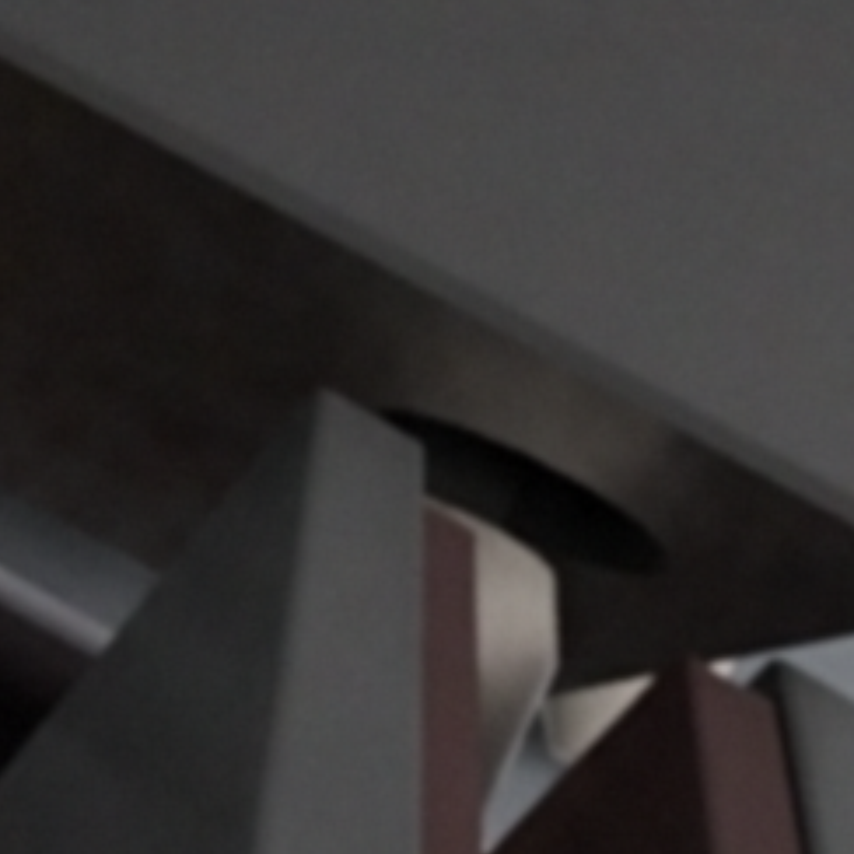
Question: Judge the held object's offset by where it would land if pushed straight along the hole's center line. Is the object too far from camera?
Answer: Yes
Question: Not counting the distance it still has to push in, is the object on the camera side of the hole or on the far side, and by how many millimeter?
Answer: On the far side, 1.5 mm.
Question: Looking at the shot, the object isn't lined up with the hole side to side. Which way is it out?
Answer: Left
